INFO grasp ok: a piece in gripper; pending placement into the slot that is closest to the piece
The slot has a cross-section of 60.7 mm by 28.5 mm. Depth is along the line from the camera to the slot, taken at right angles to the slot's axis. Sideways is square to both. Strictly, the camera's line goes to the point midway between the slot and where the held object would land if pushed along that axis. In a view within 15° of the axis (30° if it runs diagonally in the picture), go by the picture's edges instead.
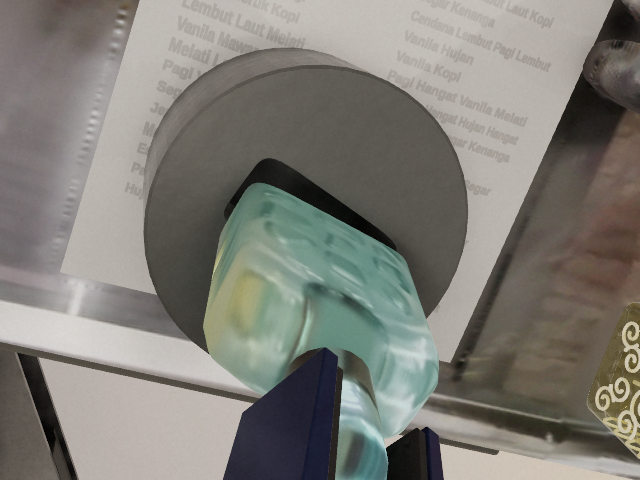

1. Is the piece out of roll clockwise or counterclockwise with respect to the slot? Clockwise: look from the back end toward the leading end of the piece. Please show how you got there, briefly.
Across its leading end, its midline runs from (234, 209) to (390, 290)
Matched to the slot, that would run from (241, 199) to (383, 299)
So it's rolled about 8° counterclockwise
Answer: Counterclockwise
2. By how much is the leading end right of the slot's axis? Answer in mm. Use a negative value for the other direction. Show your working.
Leading end at (314, 250), slot at (313, 233)
Gap along the axis ≈ 11.5 mm
Pushed straight in, it lands at (307, 239)
Its miss has a component of 7.9 px left
Scale that way ≈ 2.93 px/mm
Offset = 7.9 / 2.93 = 2.7 mm
Answer: -2.7
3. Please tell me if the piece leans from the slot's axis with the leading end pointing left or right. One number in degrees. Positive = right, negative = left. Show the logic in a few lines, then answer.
Leading end at (314, 250)
50 mm back along its center line: (321, 327)
If it were straight, that would be at (353, 314)
The difference has a component of 33.5 px left
At about 3.73 px/mm, that's 33.5 / 3.73 = 9.0 mm
Its back end leans asin(9.0 / 50) = 10° that way, so its leading end points right
Answer: 10
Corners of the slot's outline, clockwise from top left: (267, 149), (403, 246), (354, 309), (216, 219)
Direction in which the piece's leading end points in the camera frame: [-0.04, -0.40, 0.92]
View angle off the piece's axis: 24 degrees
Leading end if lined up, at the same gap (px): (320, 244)
